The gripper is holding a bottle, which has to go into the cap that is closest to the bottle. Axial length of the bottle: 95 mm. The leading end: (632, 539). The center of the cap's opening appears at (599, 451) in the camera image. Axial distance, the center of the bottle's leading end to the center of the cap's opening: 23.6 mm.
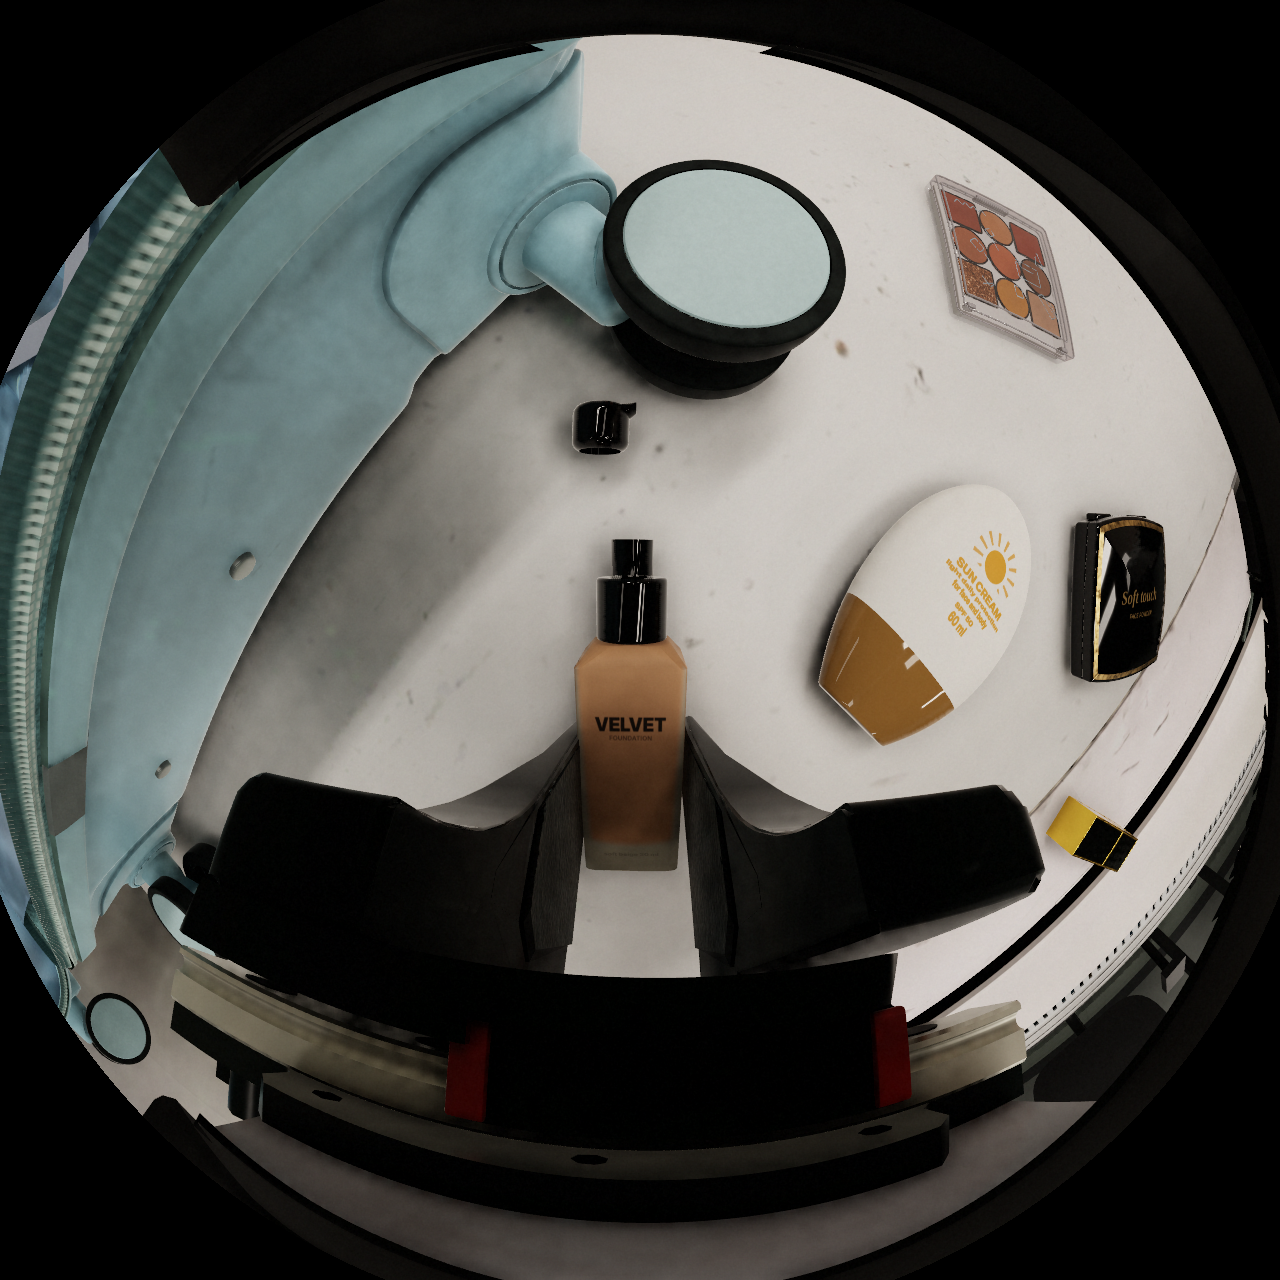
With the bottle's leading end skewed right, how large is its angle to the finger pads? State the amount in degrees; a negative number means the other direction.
-1
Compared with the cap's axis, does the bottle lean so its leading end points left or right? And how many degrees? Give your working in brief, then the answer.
Leading end at (632, 539)
50 mm back along its center line: (632, 718)
If it were straight, that would be at (628, 716)
The difference has a component of 3.8 px right
At about 3.49 px/mm, that's 3.8 / 3.49 = 1.1 mm
Its tail end leans asin(1.1 / 50) = 1° that way, so its leading end points left
Final answer: 1° left
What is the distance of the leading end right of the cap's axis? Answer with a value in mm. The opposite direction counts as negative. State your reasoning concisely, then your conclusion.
Leading end at (632, 539), cap at (599, 451)
Gap along the axis ≈ 23.6 mm
Pushed straight in, it lands at (634, 452)
Its miss has a component of 34.7 px right
Scale that way ≈ 3.78 px/mm
Offset = 34.7 / 3.78 = 9.2 mm
Final answer: 9.2
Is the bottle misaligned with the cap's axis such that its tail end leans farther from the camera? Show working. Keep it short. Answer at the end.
If it were straight, the bottle would be seen about 90° from end-on
It's seen about 89° from end-on
Its tail end leans 90 - 89 = 1° closer to the camera, so its leading end points farther from the camera
Final answer: No
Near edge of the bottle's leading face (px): (633, 539)
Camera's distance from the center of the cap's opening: 12.8 cm
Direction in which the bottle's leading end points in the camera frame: [0.00, -0.98, -0.19]
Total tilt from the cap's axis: 2°
